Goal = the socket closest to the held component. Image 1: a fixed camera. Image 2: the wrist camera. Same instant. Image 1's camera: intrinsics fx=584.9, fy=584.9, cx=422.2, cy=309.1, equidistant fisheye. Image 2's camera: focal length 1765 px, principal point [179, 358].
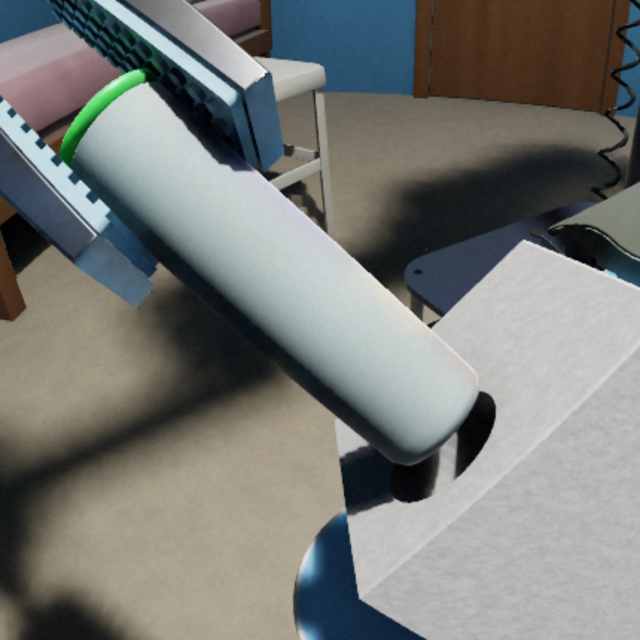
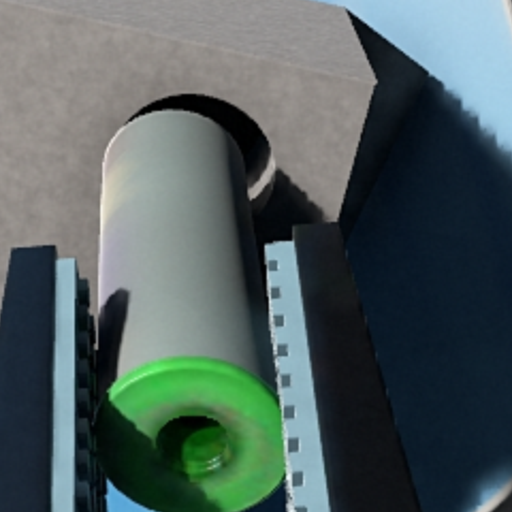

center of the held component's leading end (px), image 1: [440, 422]
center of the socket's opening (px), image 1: [440, 445]
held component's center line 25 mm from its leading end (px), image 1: [318, 315]
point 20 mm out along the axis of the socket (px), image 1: [351, 365]
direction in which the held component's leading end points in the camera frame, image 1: [0.72, 0.67, 0.18]
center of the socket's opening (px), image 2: [192, 169]
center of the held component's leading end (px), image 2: [173, 165]
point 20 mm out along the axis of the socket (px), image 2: [194, 214]
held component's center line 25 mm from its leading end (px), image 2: [177, 251]
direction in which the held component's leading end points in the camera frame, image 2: [-0.02, -0.51, 0.86]
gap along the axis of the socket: 4 mm
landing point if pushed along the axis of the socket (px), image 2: [173, 158]
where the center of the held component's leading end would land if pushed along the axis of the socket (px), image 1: [455, 436]
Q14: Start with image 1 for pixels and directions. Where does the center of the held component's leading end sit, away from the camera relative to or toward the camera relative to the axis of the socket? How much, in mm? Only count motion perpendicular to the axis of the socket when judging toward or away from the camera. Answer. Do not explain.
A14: toward, 1 mm
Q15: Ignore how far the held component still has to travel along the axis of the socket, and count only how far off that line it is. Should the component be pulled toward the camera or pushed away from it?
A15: pushed
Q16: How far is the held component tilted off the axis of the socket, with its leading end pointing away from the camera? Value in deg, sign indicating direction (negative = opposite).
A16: -8
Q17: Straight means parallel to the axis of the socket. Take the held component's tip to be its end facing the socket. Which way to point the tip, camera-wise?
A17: Away from the camera.
